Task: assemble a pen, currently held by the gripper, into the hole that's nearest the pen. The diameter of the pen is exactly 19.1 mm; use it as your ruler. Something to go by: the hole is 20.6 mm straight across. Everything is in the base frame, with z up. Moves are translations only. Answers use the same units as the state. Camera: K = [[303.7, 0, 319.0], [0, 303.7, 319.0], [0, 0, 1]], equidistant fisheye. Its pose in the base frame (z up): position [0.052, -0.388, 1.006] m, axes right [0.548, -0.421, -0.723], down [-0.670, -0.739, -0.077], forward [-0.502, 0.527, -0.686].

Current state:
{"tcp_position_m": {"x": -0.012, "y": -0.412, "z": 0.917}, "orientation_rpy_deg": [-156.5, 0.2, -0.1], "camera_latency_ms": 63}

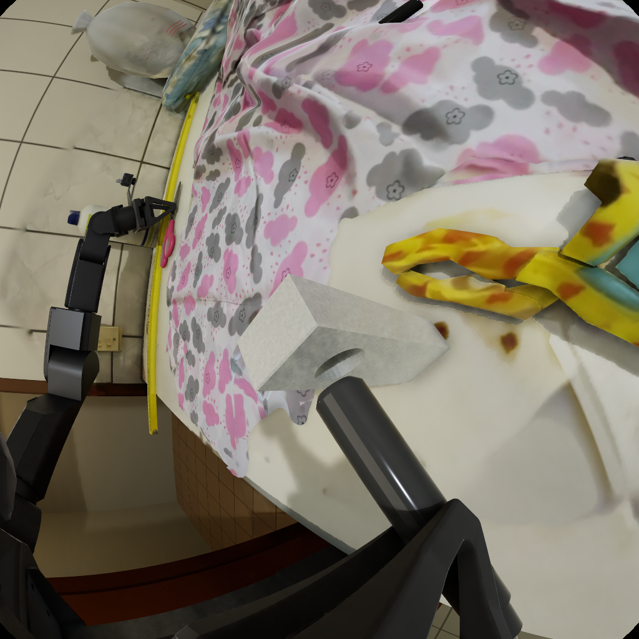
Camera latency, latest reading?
63 ms
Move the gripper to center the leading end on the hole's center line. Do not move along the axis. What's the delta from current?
{"x": 0.002, "y": 0.000, "z": -0.006}
